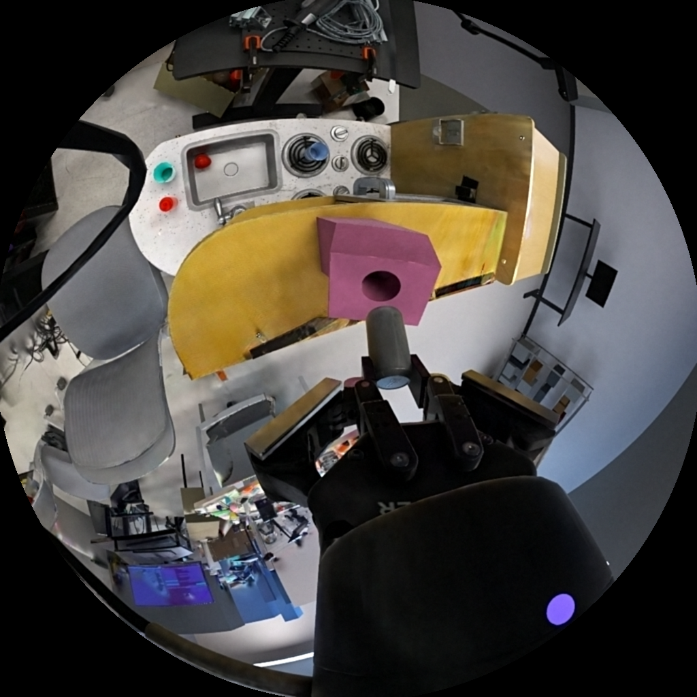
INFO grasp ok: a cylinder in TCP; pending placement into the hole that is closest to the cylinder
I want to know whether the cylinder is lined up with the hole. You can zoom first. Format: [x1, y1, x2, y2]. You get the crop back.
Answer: [280, 240, 470, 430]
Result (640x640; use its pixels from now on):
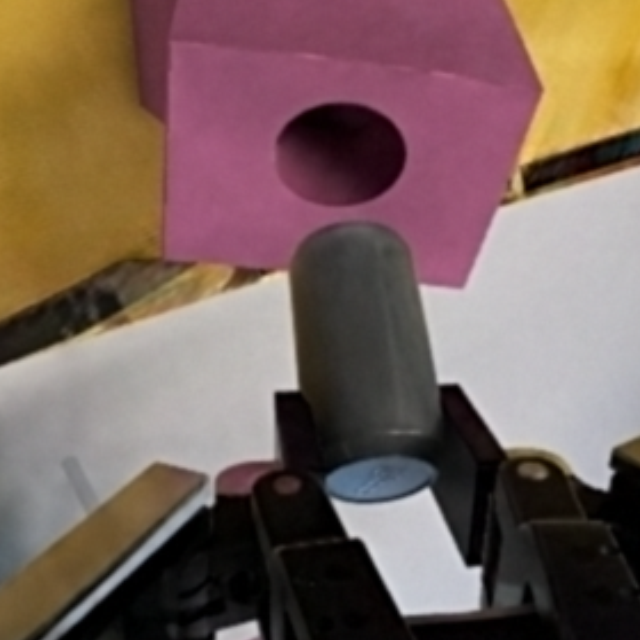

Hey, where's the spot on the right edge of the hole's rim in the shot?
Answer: (406, 153)

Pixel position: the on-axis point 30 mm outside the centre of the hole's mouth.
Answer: (345, 243)

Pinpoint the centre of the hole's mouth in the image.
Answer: (339, 157)

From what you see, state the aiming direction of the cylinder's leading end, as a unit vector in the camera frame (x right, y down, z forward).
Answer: [-0.03, -0.85, 0.52]

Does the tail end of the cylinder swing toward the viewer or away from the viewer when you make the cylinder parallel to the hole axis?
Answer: Toward

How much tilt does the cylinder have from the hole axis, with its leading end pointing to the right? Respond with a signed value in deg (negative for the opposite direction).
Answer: -4

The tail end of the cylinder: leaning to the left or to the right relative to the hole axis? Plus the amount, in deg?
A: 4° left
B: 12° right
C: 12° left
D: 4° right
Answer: D

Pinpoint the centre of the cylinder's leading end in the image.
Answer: (349, 259)

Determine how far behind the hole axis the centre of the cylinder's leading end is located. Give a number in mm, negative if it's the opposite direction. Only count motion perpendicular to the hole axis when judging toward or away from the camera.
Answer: 7.9

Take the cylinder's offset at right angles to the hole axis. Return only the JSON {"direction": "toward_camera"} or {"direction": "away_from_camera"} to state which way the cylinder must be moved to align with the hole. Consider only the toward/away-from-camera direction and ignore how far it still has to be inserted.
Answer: {"direction": "toward_camera"}

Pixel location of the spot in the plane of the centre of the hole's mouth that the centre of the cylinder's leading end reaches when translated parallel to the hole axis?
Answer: (344, 181)

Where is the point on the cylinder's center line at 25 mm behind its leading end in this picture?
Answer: (363, 352)

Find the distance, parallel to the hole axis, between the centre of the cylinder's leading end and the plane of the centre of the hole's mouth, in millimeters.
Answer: 27.2 mm
